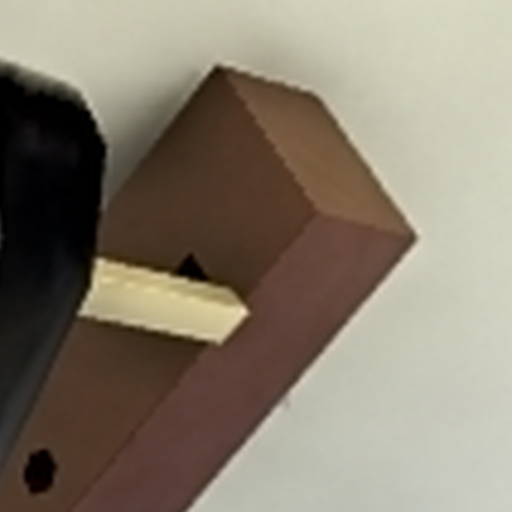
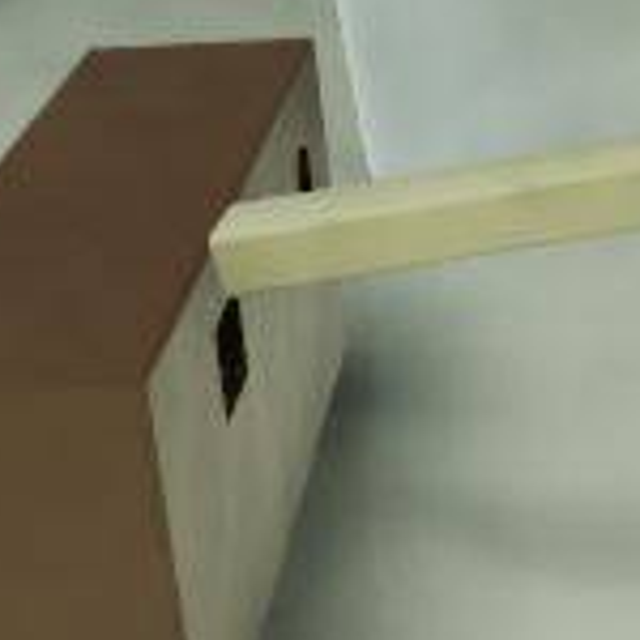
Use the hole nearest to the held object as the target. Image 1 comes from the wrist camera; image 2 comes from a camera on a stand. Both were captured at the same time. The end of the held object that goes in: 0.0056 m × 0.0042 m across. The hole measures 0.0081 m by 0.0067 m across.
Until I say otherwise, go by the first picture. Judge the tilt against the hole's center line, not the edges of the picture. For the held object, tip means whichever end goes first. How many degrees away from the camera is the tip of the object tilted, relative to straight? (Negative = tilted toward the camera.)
12°

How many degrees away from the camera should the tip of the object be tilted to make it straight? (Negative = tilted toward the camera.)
-12°

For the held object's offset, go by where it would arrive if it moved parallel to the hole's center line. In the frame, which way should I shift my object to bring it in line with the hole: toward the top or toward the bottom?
top

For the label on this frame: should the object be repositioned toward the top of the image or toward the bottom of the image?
Top

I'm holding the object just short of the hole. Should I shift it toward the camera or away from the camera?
I should shift it away from the camera.

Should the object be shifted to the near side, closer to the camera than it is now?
No
